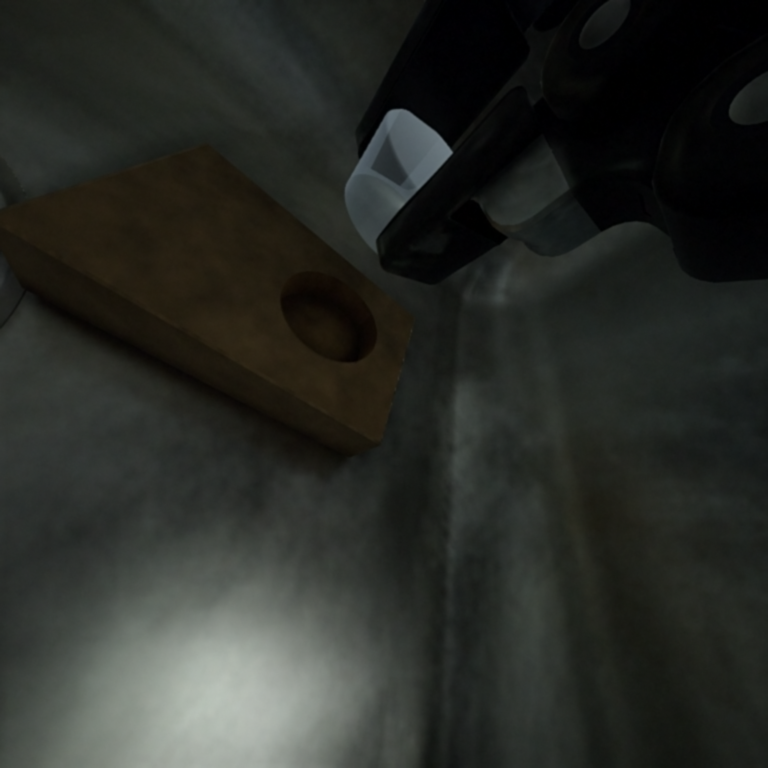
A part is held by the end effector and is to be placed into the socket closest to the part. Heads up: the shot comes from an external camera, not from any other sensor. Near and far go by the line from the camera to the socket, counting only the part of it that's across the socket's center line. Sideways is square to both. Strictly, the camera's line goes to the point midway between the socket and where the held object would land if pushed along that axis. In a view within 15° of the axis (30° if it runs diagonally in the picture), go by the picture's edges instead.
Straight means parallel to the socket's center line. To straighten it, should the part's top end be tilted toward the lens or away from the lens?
Away from the lens, 7.4 degrees.
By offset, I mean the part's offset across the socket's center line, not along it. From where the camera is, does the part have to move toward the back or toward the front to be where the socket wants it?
front
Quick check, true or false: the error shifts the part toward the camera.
False
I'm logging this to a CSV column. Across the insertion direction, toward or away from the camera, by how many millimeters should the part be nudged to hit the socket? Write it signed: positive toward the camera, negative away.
21.4
